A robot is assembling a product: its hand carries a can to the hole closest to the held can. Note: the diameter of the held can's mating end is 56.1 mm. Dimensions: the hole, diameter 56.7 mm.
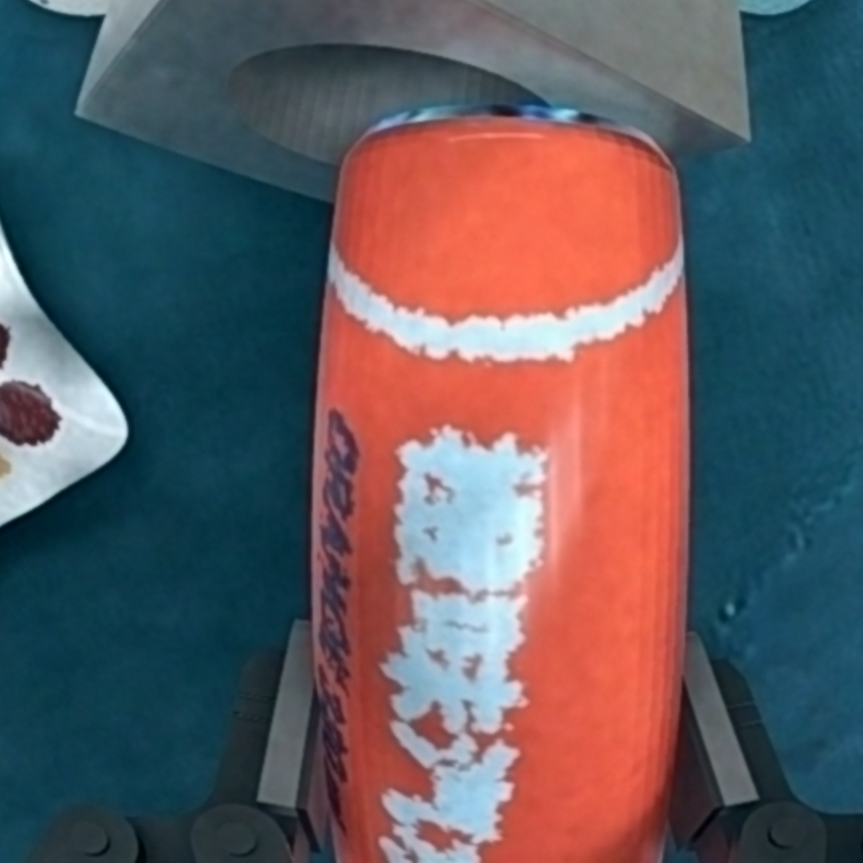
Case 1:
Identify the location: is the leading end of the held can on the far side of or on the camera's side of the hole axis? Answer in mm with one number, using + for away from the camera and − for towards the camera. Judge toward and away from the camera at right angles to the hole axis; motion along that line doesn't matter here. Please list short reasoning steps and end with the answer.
Leading end at (510, 152), hole at (392, 125)
Gap along the axis ≈ 2.4 mm
Pushed straight in, it lands at (511, 139)
Its miss has a component of 0.4 px away from the camera
Scale that way ≈ 2.15 px/mm
Offset = 0.4 / 2.15 = 0.2 mm
Final answer: +0.2

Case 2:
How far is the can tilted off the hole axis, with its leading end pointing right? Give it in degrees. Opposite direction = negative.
-2

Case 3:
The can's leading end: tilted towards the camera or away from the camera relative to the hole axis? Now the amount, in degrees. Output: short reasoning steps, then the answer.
Leading end at (510, 152)
50 mm back along its center line: (501, 460)
If it were straight, that would be at (492, 462)
The difference has a component of 2.8 px away from the camera
At about 0.81 px/mm, that's 2.8 / 0.81 = 3.5 mm
Its tail end leans asin(3.5 / 50) = 4° that way, so its leading end points towards the camera
Final answer: towards, 4°

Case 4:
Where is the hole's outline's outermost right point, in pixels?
(562, 143)

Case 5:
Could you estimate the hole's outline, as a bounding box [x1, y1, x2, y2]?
[224, 43, 564, 179]
